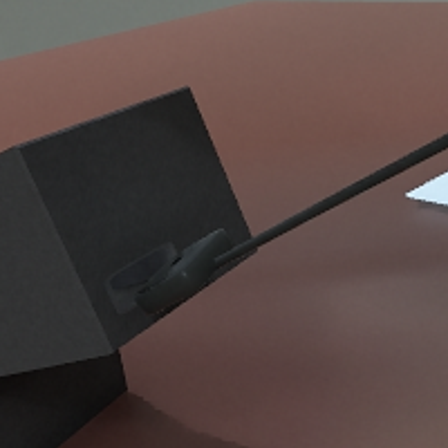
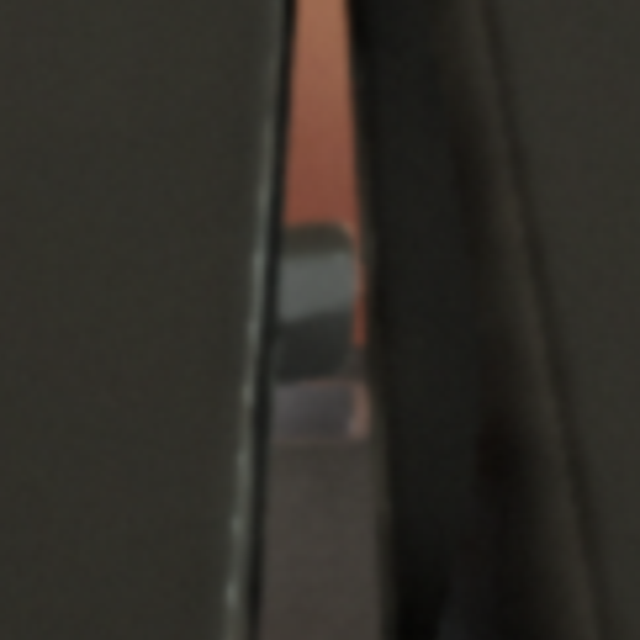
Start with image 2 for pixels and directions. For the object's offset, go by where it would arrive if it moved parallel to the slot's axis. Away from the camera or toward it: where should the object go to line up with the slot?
Toward it
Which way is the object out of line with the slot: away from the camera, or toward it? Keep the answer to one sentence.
It is out of line away from the camera.
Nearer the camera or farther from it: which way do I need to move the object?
Nearer the camera.
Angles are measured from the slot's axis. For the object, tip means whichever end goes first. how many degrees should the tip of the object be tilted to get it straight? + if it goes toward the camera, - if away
+10°
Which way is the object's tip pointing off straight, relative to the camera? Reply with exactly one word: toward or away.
away
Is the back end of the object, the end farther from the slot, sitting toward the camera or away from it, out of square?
Toward the camera
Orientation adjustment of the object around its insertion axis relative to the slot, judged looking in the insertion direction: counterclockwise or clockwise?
clockwise
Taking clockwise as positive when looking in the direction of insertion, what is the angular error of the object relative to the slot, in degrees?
-10°
